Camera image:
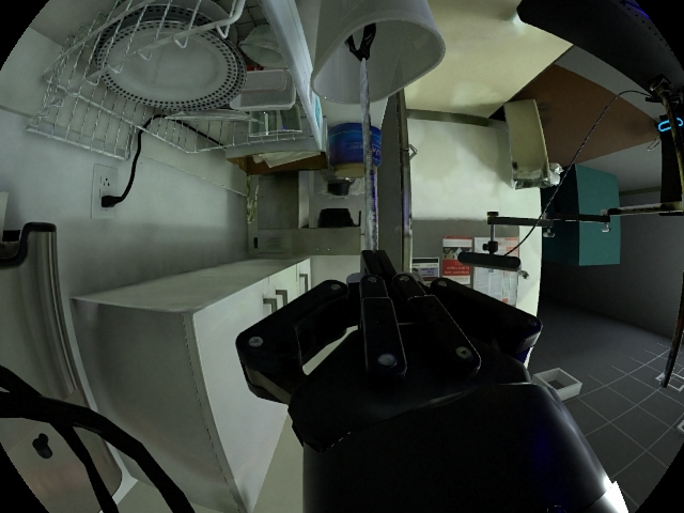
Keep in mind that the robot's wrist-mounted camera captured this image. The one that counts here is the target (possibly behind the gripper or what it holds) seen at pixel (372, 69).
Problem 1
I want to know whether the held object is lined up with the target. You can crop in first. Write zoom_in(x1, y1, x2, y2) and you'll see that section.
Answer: zoom_in(220, 0, 530, 310)
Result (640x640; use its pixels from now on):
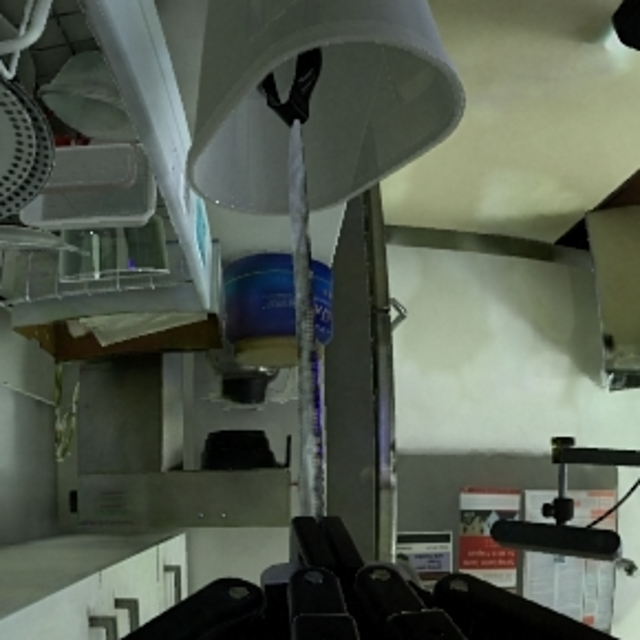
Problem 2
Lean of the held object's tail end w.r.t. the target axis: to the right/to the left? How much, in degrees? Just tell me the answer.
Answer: 1 deg right
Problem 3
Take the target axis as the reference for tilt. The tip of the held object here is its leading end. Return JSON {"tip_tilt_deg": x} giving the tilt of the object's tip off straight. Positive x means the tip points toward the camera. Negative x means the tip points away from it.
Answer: {"tip_tilt_deg": -13}
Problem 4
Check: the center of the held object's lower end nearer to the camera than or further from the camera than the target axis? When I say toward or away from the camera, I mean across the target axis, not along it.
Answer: nearer
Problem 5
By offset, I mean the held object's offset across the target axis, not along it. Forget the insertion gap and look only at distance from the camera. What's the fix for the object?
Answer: Move it away from the camera.
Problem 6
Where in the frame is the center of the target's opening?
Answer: (313, 144)
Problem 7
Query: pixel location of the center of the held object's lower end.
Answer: (295, 122)
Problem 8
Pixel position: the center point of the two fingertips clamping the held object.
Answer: (315, 543)
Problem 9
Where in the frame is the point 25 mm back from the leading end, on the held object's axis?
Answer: (297, 155)
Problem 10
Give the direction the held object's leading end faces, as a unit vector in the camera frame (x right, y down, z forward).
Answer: [0.00, -0.99, 0.16]
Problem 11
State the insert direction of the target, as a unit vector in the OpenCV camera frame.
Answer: [-0.01, -1.00, -0.07]
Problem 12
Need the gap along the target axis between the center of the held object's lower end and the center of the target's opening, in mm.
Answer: 0.8
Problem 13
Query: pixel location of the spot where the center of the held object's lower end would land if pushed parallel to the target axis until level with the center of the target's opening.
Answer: (294, 121)
